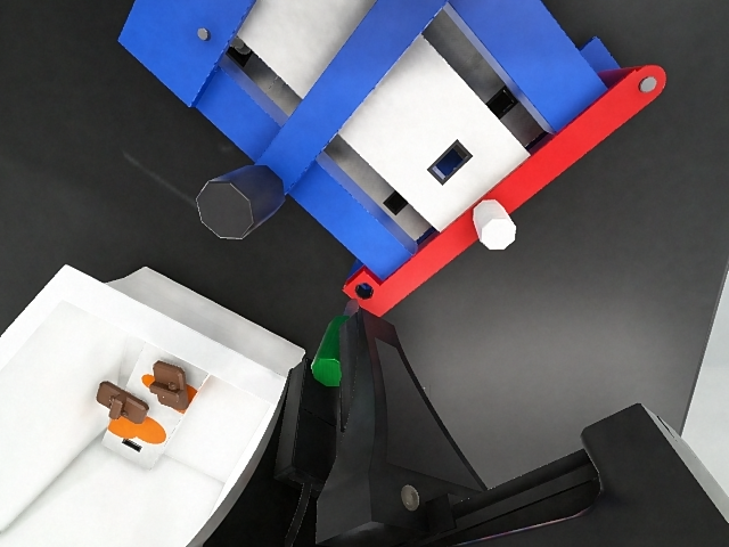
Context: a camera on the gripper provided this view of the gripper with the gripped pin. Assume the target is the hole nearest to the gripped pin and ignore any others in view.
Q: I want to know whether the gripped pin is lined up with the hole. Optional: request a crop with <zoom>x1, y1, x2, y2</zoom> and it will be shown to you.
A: <zoom>300, 250, 420, 370</zoom>
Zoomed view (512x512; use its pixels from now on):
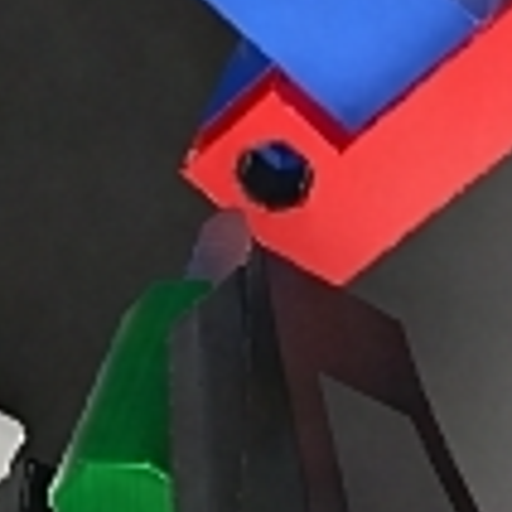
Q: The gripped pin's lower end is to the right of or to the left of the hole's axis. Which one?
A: Left
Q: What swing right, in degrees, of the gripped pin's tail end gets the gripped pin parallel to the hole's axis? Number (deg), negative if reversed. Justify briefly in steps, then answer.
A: Leading end at [234, 214]
50 mm back along its center line: [136, 502]
If it were straight, that would be at [131, 499]
The difference has a component of 5.7 px right
At about 11.2 px/mm, that's 5.7 / 11.2 = 0.5 mm
Its tail end leans asin(0.5 / 50) = 1° that way, so its leading end points left
=> -1
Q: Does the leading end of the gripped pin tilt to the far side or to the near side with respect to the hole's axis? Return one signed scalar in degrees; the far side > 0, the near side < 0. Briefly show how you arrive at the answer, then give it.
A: If it were straight, the gripped pin would be seen about 33° from end-on
It's seen about 33° from end-on
Its tail end leans 33 - 33 = 0°
=> 0
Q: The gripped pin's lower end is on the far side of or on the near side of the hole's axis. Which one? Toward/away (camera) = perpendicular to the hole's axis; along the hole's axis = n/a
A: Far side
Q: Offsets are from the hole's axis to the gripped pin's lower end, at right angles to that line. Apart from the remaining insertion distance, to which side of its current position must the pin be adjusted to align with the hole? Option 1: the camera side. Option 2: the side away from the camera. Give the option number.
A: 1
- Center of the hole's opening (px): [273, 176]
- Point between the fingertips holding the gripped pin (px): [169, 424]
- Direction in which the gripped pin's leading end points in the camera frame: [0.15, -0.45, 0.88]
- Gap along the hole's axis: 3.0 mm
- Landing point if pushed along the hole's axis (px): [239, 202]
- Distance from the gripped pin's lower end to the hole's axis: 5.7 mm
